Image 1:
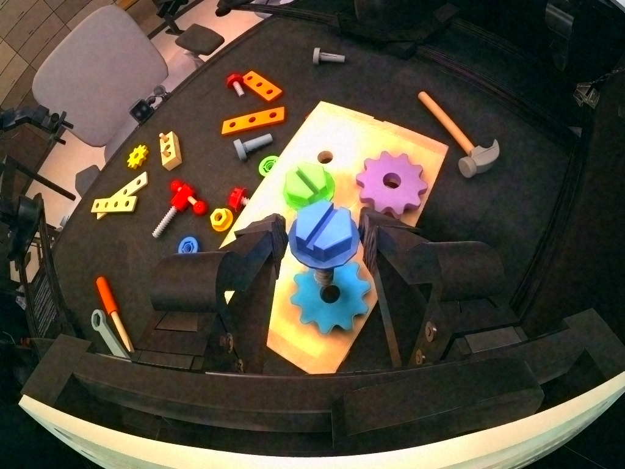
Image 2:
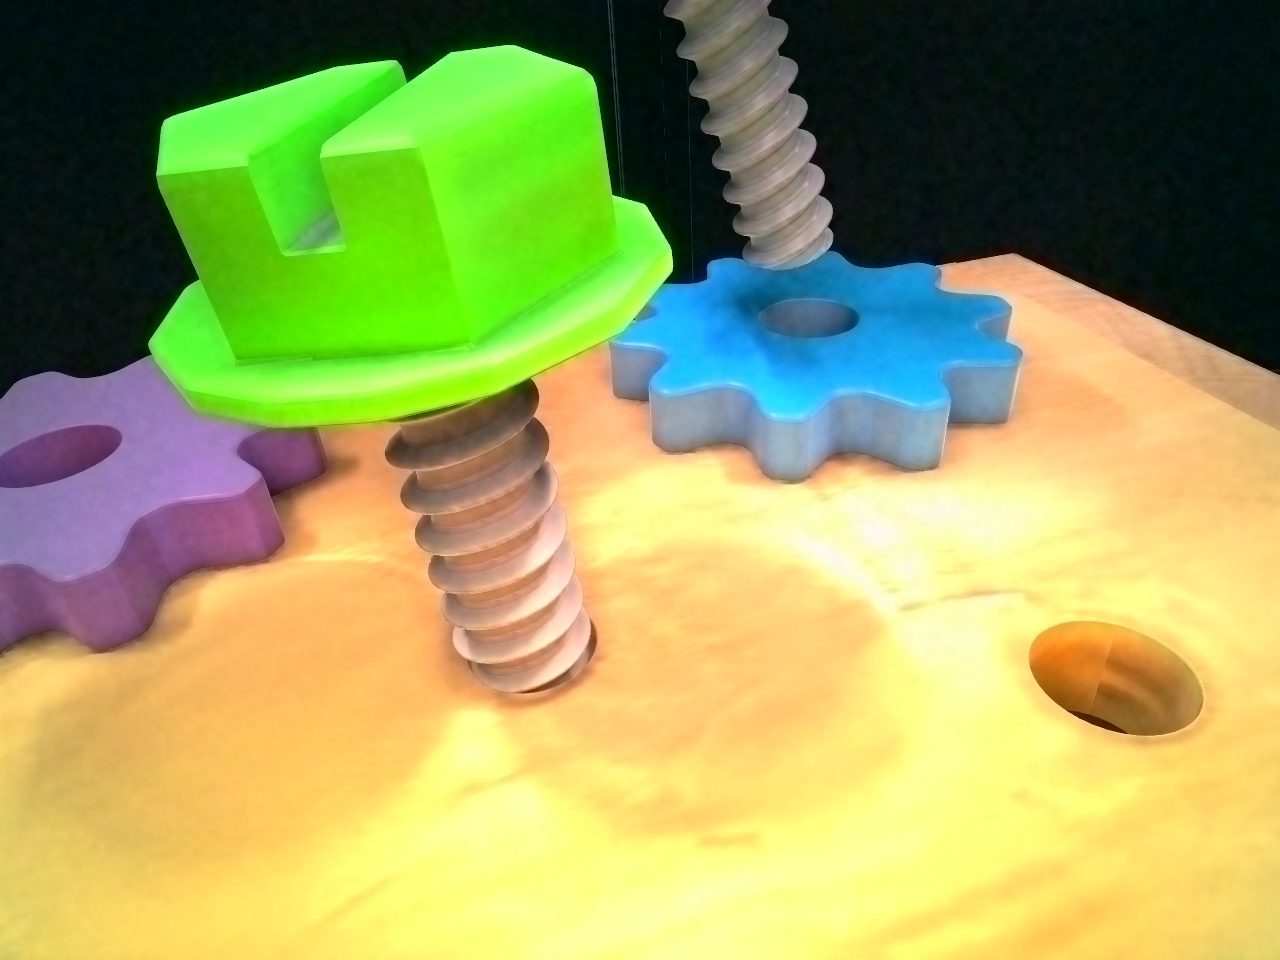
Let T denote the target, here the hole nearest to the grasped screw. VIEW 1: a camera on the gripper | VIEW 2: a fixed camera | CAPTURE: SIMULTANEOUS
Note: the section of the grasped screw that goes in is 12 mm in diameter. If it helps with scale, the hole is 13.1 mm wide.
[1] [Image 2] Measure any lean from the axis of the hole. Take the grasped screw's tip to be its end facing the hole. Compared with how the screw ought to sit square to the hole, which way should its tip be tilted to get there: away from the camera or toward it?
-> Toward it
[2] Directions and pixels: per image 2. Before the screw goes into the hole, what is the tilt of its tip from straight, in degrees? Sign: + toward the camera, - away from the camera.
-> -8.1°
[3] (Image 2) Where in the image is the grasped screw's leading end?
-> [789, 252]
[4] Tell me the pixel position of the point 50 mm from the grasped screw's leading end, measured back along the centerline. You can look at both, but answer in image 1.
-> [325, 234]
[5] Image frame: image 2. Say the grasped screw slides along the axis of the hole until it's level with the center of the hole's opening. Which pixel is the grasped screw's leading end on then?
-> [786, 339]
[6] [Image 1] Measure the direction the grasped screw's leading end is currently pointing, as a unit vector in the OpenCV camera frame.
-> [0.03, 0.55, 0.83]
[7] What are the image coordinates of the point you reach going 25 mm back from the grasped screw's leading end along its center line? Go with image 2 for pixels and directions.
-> [727, 38]
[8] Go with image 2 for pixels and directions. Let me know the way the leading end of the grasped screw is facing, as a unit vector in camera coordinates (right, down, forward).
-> [0.35, 0.73, 0.58]
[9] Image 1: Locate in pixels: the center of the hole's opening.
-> [329, 293]
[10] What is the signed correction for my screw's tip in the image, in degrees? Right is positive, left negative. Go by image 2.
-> -16.0°
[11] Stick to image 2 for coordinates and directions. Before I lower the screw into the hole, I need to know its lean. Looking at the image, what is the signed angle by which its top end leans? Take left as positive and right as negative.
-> 16.0°
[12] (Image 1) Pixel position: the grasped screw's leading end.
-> [324, 279]
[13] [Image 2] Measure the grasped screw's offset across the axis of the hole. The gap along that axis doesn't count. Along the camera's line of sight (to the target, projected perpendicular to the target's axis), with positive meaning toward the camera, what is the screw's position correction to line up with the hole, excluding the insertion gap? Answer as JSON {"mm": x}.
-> {"mm": -7.4}
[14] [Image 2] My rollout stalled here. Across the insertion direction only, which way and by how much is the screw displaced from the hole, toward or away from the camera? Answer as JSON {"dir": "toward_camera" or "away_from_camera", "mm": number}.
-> {"dir": "toward_camera", "mm": 7.4}
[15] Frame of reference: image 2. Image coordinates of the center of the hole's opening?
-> [808, 316]
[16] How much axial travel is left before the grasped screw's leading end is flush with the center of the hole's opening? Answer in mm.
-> 11.3 mm
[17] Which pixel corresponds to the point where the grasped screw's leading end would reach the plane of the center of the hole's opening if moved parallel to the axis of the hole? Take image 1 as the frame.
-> [327, 281]
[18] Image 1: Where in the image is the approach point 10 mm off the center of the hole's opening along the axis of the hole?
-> [327, 291]
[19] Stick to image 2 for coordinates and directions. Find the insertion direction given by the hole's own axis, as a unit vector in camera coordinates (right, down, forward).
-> [0.06, 0.83, 0.55]
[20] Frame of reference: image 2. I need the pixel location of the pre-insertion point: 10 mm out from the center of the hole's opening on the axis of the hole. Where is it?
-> [811, 242]
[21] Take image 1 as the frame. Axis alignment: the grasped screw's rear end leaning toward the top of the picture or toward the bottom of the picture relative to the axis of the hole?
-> up
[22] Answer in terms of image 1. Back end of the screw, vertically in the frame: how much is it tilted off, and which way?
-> 15.2°, up
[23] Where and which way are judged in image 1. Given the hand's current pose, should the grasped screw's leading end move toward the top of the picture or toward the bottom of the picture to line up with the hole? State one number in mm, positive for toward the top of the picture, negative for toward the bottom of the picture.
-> -7.7
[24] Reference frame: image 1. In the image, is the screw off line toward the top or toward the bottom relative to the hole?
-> Toward the top
